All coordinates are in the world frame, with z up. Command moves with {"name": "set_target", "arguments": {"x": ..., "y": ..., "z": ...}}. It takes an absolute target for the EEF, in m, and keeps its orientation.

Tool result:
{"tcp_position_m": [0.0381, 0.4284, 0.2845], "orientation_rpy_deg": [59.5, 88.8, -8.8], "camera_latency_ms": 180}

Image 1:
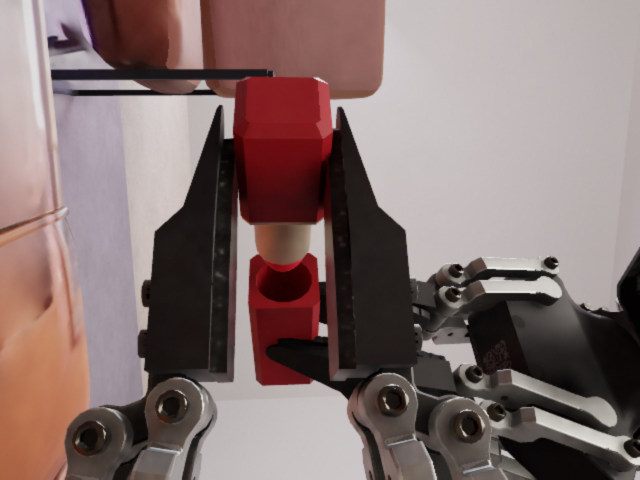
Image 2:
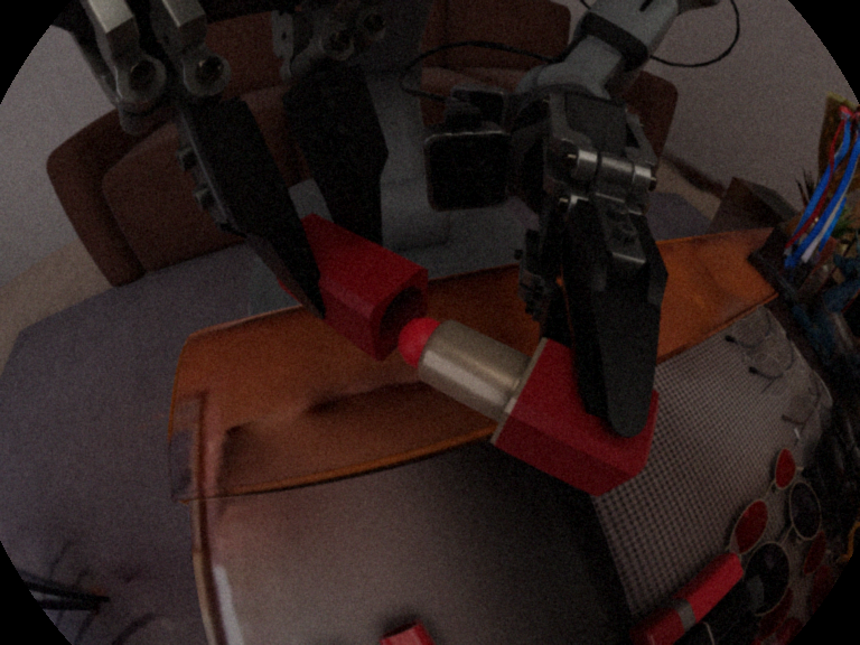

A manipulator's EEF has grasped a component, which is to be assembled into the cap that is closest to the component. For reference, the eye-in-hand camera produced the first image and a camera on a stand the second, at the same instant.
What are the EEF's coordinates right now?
[0.0381, 0.4284, 0.2845]

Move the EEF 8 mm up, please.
{"name": "set_target", "arguments": {"x": 0.0381, "y": 0.4284, "z": 0.2925}}
